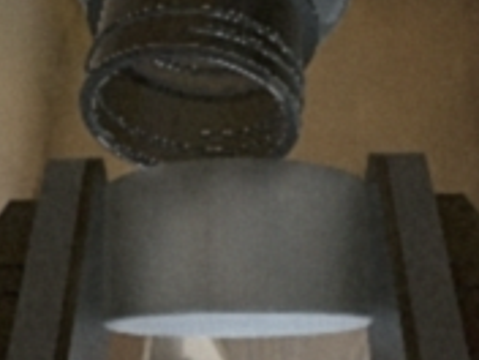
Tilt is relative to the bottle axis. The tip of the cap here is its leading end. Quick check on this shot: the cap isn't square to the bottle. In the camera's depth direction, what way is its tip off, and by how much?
Toward the camera, 16.2°

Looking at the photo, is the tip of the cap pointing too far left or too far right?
It's pointing too far left.

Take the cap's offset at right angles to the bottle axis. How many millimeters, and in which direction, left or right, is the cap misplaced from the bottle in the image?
7.8 mm, right

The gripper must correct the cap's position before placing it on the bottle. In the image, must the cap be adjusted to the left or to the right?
To the left
